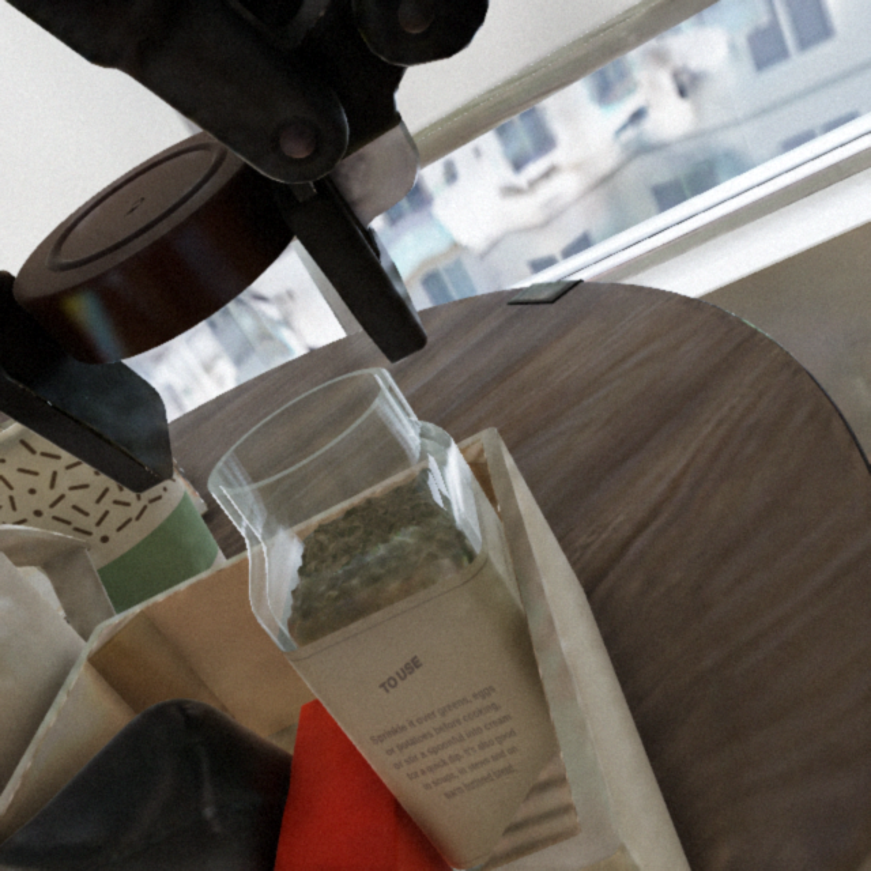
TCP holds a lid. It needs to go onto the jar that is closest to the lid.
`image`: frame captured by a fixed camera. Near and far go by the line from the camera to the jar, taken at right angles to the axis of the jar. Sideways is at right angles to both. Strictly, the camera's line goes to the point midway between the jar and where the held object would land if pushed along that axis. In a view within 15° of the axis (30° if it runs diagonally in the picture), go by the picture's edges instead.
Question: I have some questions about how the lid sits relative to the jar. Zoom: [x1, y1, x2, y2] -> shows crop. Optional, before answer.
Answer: [50, 120, 560, 630]
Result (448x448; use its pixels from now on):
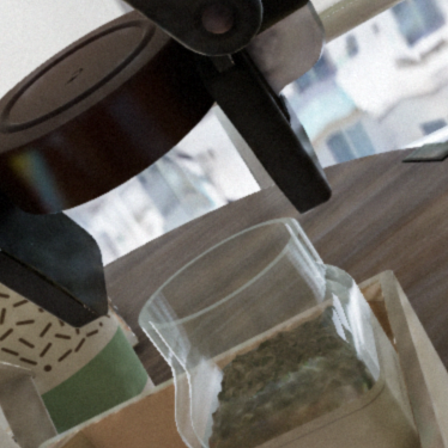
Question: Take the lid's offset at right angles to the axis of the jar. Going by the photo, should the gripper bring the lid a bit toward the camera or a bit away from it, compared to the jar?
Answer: A bit away from the camera, 5.0 mm.
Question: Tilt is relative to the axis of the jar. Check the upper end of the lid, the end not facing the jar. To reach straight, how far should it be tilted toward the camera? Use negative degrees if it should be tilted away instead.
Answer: -16°
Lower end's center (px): (120, 130)
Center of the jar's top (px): (218, 270)
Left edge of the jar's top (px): (137, 322)
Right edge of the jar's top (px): (297, 219)
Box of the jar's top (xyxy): [138, 218, 298, 330]
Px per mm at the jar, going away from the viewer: 1.4
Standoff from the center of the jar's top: 33.4 mm
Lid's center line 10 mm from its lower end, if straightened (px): (86, 80)
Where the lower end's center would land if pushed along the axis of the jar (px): (219, 277)
